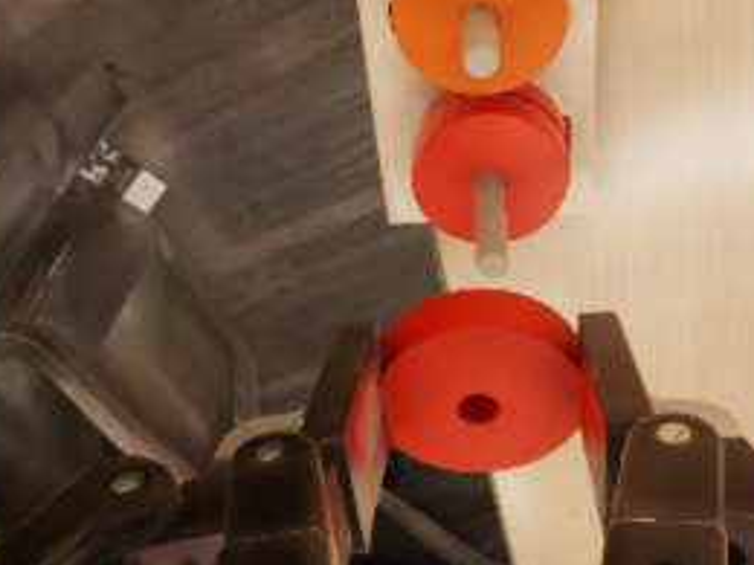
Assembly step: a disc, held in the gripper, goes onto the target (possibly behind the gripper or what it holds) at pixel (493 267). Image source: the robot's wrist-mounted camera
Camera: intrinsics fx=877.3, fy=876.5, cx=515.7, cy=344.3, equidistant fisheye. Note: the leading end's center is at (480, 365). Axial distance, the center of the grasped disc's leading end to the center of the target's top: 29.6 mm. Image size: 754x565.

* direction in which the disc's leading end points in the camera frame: [-0.05, -0.69, 0.72]
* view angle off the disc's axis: 45.2°
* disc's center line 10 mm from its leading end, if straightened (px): (482, 406)
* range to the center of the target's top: 18.0 cm
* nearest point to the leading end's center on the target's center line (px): (500, 370)
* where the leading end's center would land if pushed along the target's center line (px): (475, 262)
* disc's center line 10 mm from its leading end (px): (481, 406)
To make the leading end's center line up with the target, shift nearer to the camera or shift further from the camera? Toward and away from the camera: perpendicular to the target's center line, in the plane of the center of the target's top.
further
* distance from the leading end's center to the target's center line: 3.9 mm
